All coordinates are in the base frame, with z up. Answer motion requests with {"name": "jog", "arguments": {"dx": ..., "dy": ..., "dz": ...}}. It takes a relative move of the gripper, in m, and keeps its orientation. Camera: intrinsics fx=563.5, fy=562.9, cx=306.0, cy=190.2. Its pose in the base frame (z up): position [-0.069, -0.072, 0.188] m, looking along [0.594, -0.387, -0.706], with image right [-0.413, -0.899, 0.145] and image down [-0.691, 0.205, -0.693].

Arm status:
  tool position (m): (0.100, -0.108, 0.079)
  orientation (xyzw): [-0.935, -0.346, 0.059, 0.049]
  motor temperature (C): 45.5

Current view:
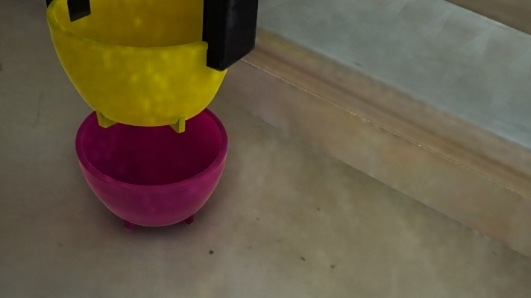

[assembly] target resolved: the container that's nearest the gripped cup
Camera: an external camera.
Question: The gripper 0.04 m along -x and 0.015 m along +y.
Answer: {"name": "jog", "arguments": {"dx": -0.040, "dy": 0.015, "dz": 0.000}}
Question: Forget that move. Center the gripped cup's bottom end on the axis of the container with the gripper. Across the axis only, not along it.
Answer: {"name": "jog", "arguments": {"dx": 0.008, "dy": -0.002, "dz": 0.000}}
